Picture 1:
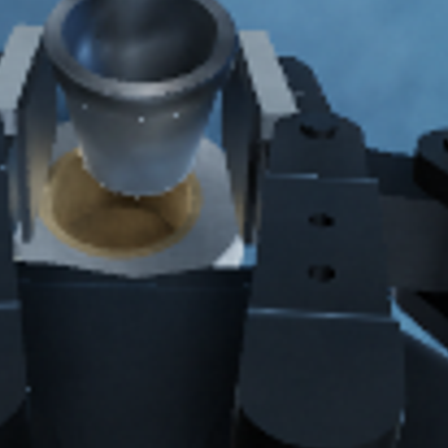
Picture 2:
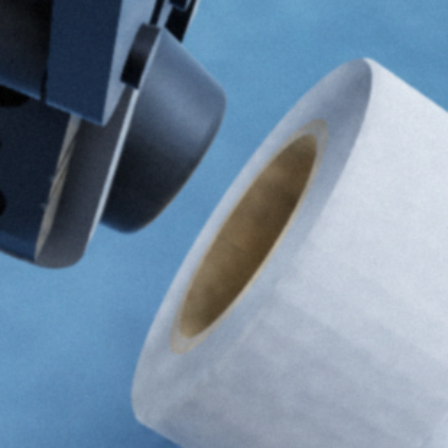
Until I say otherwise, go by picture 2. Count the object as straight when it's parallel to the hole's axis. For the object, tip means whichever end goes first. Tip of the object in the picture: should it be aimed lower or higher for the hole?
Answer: higher

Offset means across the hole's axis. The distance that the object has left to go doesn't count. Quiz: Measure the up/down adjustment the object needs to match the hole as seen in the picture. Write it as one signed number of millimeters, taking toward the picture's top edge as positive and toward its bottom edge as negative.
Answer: -3 mm

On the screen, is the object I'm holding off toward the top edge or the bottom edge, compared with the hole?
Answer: top

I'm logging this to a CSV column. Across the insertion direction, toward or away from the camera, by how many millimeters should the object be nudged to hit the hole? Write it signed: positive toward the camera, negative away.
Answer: 3

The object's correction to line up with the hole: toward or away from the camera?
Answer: Toward

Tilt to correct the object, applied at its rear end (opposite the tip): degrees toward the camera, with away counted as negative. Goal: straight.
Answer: -2°
